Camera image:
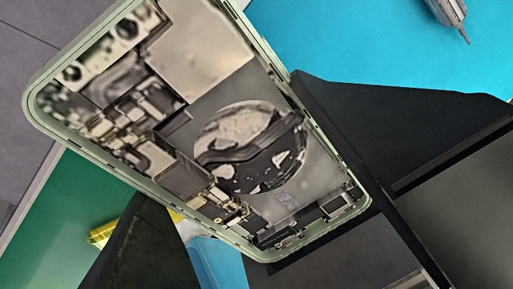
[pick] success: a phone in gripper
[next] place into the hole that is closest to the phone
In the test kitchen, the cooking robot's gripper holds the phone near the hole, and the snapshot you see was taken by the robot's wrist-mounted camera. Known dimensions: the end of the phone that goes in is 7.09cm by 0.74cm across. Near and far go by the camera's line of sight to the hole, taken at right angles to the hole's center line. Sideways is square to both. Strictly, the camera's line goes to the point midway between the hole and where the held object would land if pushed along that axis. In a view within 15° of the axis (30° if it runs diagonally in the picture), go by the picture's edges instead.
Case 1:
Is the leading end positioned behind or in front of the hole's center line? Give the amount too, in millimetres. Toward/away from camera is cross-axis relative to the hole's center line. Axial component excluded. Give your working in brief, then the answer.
Leading end at (317, 231), hole at (321, 237)
Gap along the axis ≈ 2.3 mm
Pushed straight in, it lands at (319, 233)
Its miss has a component of 4.0 px away from the viewer
Scale that way ≈ 1.64 px/mm
Offset = 4.0 / 1.64 = 2.4 mm
Answer: 2.4 mm behind

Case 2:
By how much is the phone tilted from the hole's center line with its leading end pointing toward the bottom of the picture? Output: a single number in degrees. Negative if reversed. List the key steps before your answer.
Leading end at (317, 231)
50 mm back along its center line: (271, 189)
If it were straight, that would be at (272, 187)
The difference has a component of 2.3 px toward the bottom of the picture
At about 2.22 px/mm, that's 2.3 / 2.22 = 1.0 mm
Its rear end leans asin(1.0 / 50) = 1° that way, so its leading end points toward the top of the picture
Answer: -1

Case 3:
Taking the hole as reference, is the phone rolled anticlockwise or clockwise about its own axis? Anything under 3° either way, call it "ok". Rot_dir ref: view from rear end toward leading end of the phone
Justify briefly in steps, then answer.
Across its leading end, its midline runs from (273, 257) to (364, 204)
Matched to the hole, that would run from (273, 258) to (364, 203)
So it's rolled about 1° clockwise
Answer: ok

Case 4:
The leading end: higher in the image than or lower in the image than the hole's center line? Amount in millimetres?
0.5 mm higher
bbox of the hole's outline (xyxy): [264, 195, 386, 277]
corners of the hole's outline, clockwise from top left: (264, 261), (376, 195), (386, 209), (268, 277)
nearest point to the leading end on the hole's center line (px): (320, 235)
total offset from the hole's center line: 2.5 mm
